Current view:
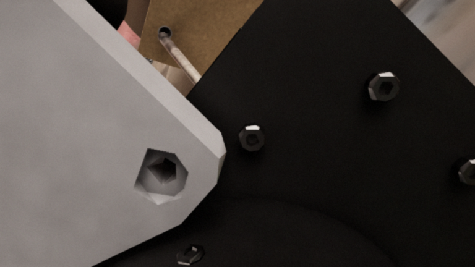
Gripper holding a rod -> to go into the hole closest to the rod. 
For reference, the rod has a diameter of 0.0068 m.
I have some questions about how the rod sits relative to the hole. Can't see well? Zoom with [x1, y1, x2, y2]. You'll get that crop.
[100, 0, 200, 100]
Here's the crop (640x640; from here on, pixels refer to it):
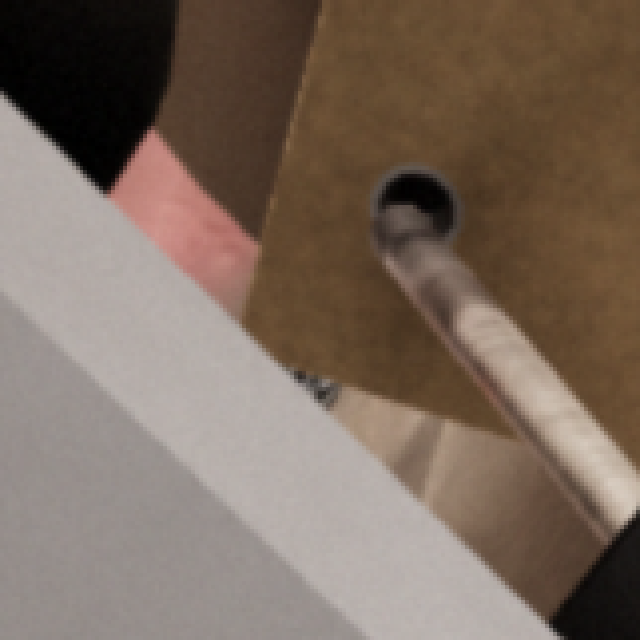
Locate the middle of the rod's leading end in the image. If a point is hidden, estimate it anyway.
[398, 234]
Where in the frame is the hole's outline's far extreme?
[412, 246]
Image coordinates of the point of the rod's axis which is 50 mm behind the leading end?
[606, 487]
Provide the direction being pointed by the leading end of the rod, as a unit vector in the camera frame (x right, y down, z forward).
[-0.53, -0.66, 0.53]
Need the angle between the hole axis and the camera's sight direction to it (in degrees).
19°
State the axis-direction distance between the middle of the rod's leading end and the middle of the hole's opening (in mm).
3.0 mm
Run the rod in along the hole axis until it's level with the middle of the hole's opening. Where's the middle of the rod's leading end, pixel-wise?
[399, 224]
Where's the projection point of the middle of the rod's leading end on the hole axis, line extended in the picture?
[415, 219]
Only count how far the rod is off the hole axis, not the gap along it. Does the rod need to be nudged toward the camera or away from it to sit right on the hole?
Toward it
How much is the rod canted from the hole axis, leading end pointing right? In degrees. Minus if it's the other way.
-25
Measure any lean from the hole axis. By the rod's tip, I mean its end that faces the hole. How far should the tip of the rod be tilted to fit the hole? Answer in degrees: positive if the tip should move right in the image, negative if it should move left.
+25°
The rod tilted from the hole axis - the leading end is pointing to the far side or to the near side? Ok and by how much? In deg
Near side, 6°
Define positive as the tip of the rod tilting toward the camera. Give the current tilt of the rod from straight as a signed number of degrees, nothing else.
6
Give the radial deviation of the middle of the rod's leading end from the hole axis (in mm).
2.5 mm
